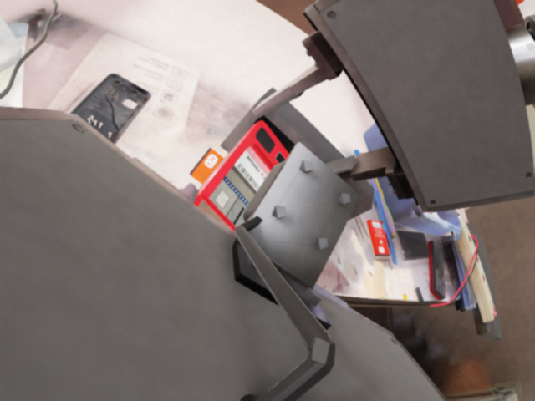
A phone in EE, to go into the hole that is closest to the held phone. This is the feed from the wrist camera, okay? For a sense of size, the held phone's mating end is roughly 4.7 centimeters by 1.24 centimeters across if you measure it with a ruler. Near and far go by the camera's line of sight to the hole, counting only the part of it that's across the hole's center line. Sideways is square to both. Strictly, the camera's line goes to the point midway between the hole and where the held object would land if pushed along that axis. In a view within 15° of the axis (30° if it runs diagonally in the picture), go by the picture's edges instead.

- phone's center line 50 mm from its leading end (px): [250, 176]
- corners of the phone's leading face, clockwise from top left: [252, 125], [262, 119], [293, 159], [282, 163]
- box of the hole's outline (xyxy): [251, 113, 306, 164]
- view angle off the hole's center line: 36 degrees
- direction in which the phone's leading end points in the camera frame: [0.36, -0.66, 0.66]
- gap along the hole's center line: 2.0 mm
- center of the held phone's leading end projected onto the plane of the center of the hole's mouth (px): [274, 141]
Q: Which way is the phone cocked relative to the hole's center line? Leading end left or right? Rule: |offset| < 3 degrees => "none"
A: none
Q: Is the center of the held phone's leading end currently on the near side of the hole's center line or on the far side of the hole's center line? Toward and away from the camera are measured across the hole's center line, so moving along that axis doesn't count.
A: far side
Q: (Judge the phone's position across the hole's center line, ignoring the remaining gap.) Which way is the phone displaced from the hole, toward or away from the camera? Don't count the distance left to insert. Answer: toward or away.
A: away
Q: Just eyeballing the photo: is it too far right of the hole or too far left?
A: It's too far left.
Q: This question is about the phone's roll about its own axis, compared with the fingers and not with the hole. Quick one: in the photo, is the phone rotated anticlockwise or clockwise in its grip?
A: It's rotated clockwise in its grip.
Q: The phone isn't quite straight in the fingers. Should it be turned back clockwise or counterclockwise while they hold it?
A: It should be turned back counterclockwise, 13 degrees.
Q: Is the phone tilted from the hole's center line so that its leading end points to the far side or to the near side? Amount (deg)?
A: near side, 1 degree
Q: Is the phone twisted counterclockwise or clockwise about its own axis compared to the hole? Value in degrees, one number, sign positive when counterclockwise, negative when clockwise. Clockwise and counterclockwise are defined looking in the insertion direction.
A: -12
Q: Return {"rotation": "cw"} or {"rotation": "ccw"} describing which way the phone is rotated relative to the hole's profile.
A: {"rotation": "cw"}
